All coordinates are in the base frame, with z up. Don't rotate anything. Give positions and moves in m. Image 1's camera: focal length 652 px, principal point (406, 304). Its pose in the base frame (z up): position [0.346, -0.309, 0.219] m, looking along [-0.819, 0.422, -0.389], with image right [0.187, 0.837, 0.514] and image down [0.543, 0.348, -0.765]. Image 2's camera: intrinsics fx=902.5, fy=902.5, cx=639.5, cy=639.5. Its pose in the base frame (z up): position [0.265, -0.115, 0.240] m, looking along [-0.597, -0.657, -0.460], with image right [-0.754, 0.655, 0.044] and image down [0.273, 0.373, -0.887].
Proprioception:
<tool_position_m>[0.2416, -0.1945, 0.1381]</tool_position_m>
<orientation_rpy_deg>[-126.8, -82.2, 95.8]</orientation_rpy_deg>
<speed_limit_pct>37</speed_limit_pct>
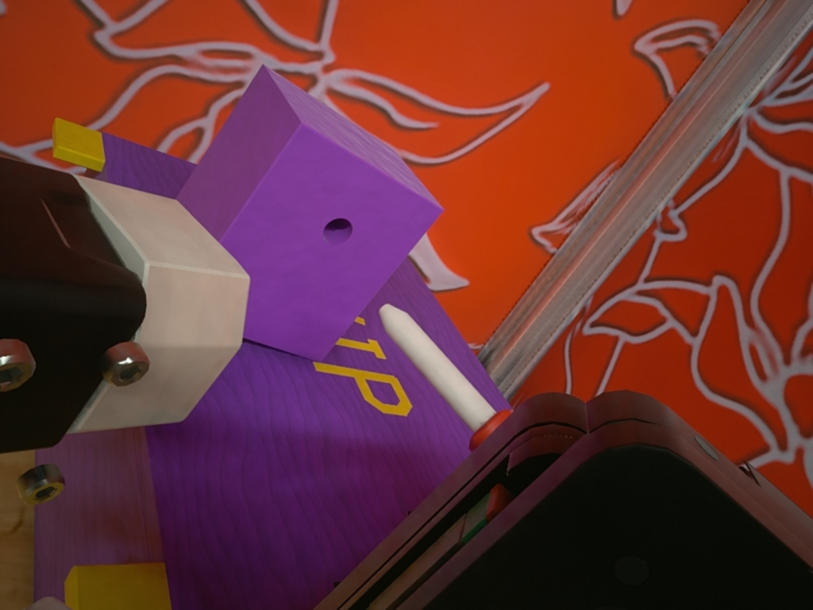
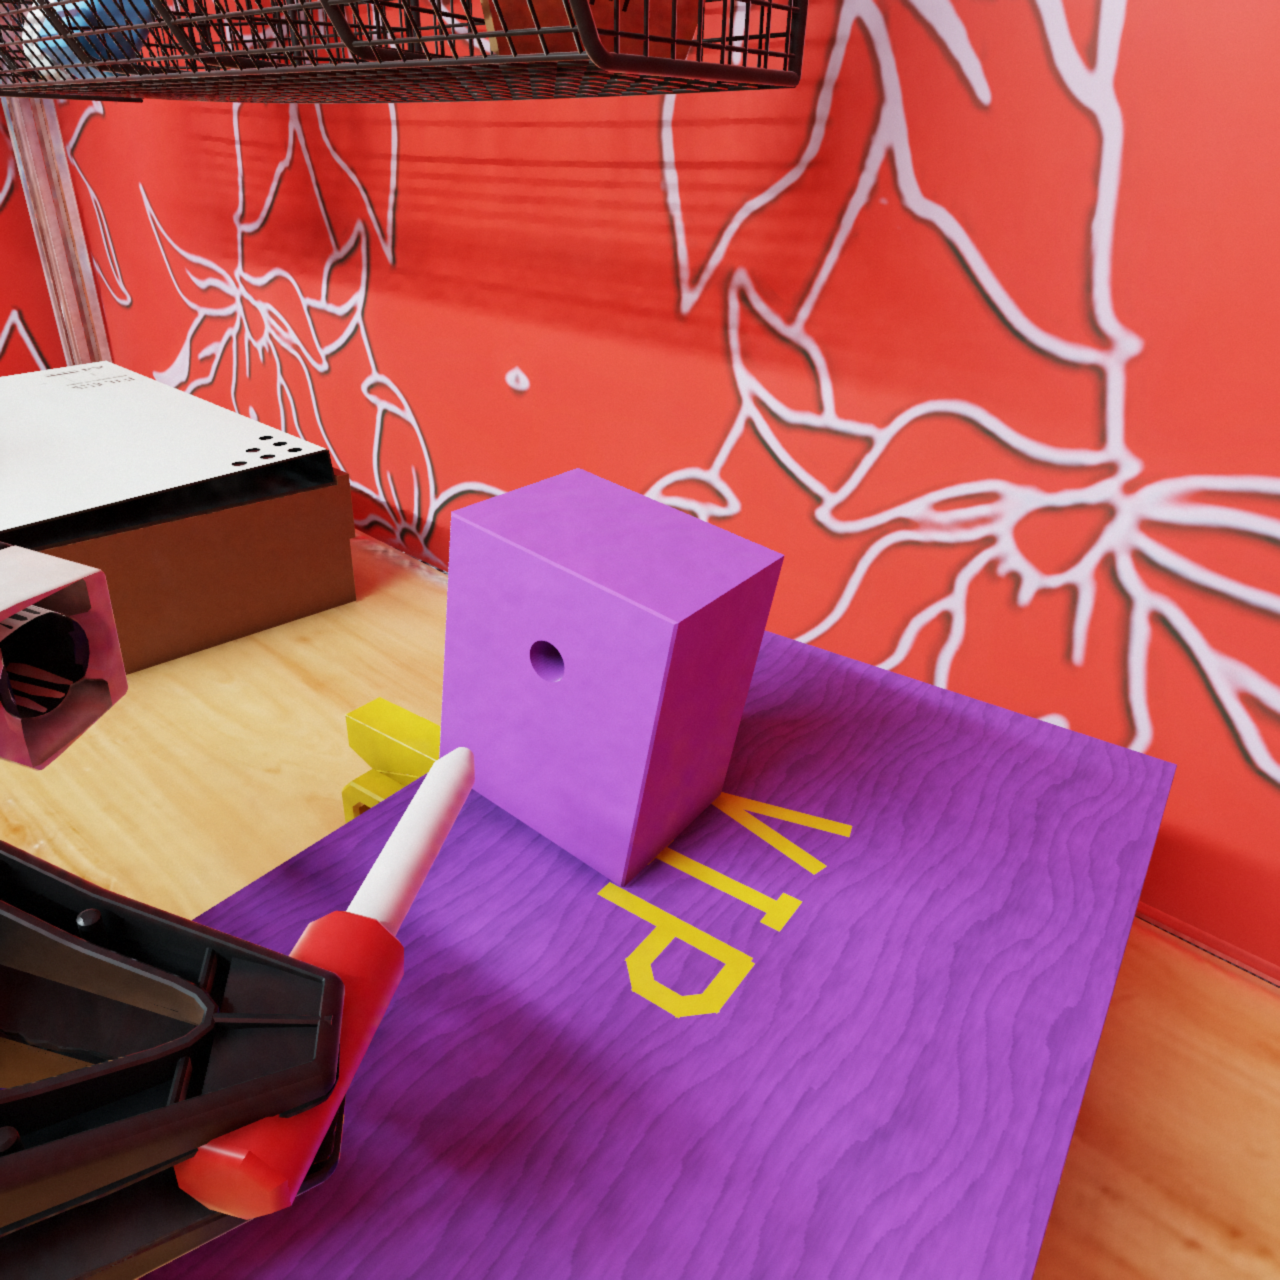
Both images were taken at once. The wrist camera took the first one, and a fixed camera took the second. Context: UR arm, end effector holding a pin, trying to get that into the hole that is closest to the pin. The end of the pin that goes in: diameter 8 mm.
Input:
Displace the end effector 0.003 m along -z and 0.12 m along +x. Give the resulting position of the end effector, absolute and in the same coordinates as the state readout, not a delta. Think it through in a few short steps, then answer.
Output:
Now at [0.2416, -0.1945, 0.1381]
Move by [0.1200, 0.0000, -0.0030]
x: 0.2416 + 0.1200 = 0.3616
y: -0.1945 + 0.0000 = -0.1945
z: 0.1381 - 0.0030 = 0.1351
Answer: [0.3616, -0.1945, 0.1351]
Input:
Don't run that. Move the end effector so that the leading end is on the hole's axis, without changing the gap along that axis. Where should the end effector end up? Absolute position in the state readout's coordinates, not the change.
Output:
[0.2431, -0.2005, 0.1423]
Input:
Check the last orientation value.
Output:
[-126.8, -82.2, 95.8]
